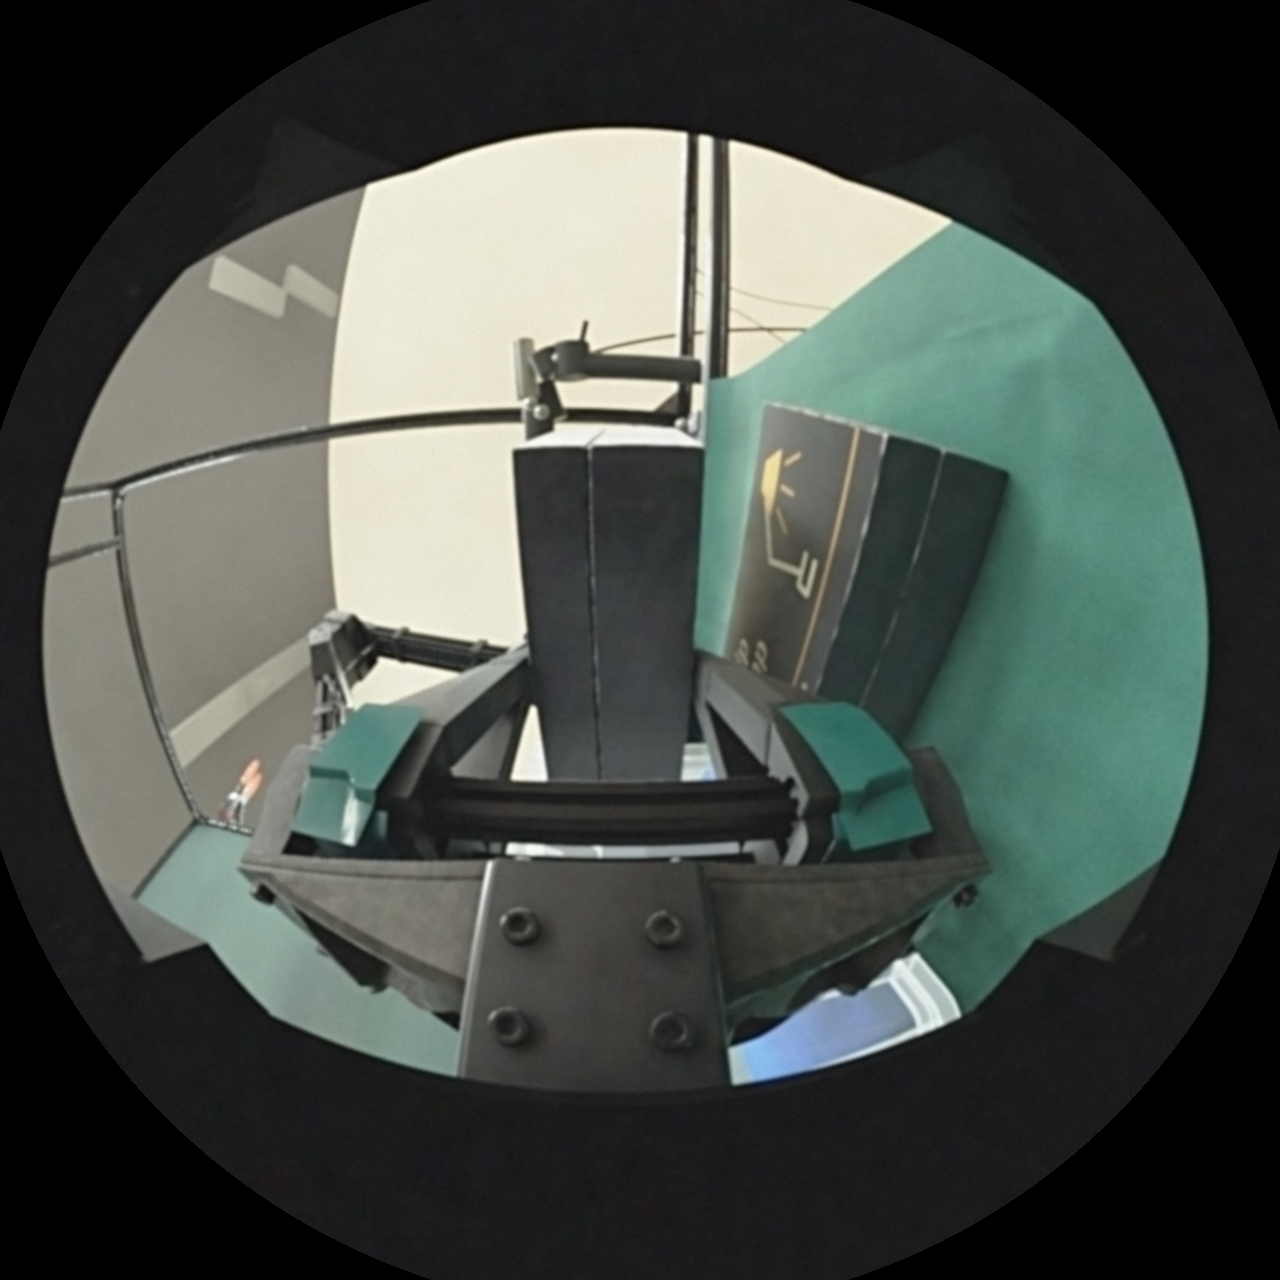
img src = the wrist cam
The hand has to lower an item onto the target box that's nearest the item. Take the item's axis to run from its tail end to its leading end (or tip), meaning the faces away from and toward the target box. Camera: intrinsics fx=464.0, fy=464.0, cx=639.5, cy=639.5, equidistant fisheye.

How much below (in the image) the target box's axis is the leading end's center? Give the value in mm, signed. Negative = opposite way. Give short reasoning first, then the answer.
Leading end at (680, 615), target box at (773, 600)
Gap along the axis ≈ 31.7 mm
Pushed straight on, it lands at (754, 616)
Its miss has a component of 16.6 px down in the image
Scale that way ≈ 2.52 px/mm
Offset = 16.6 / 2.52 = 6.6 mm
=> 6.6

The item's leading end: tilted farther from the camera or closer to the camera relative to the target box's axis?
closer

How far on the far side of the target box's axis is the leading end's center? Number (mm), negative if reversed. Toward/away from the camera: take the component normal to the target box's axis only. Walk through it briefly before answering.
Leading end at (680, 615), target box at (773, 600)
Gap along the axis ≈ 31.7 mm
Pushed straight on, it lands at (754, 616)
Its miss has a component of 18.2 px farther from the camera
Scale that way ≈ 0.93 px/mm
Offset = 18.2 / 0.93 = 19.6 mm
=> 19.6

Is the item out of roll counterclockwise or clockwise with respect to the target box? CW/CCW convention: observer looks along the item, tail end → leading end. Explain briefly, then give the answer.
Across its leading end, its midline runs from (671, 747) to (689, 435)
Matched to the target box, that would run from (671, 741) to (690, 436)
So it's rolled about 4° counterclockwise
=> counterclockwise

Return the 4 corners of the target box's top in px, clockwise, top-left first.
(763, 400), (883, 432), (764, 814), (716, 679)

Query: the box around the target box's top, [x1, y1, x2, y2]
[716, 400, 883, 814]

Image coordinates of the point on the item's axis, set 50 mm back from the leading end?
(556, 614)

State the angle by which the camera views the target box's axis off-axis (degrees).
67°

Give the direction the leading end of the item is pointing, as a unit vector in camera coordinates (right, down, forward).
[1.00, 0.01, 0.01]

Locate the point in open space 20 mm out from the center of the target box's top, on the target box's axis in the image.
(723, 599)

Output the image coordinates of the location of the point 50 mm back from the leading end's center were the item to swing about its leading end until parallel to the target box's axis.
(555, 613)

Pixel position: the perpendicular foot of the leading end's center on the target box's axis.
(692, 598)
